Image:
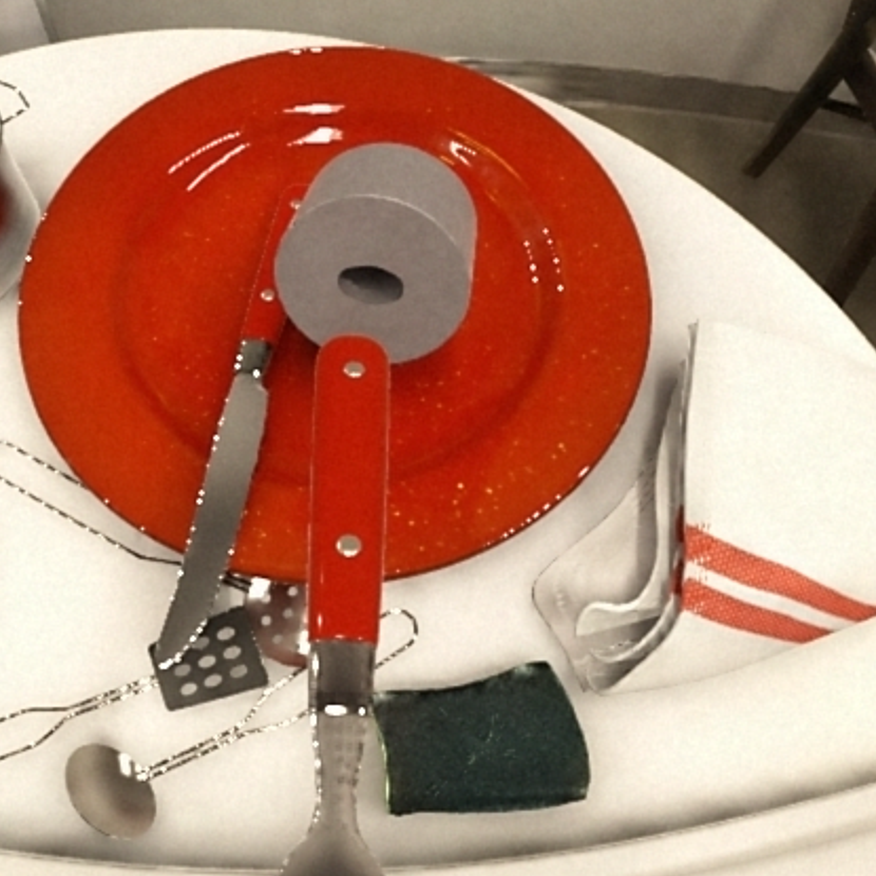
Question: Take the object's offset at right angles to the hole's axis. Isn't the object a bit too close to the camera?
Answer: Yes
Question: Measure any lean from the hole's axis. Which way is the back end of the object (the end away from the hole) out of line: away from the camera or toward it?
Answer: Away from the camera
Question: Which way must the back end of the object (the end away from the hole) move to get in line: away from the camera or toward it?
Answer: Toward it
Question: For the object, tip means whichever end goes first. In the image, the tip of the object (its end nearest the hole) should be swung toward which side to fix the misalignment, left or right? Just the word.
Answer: right
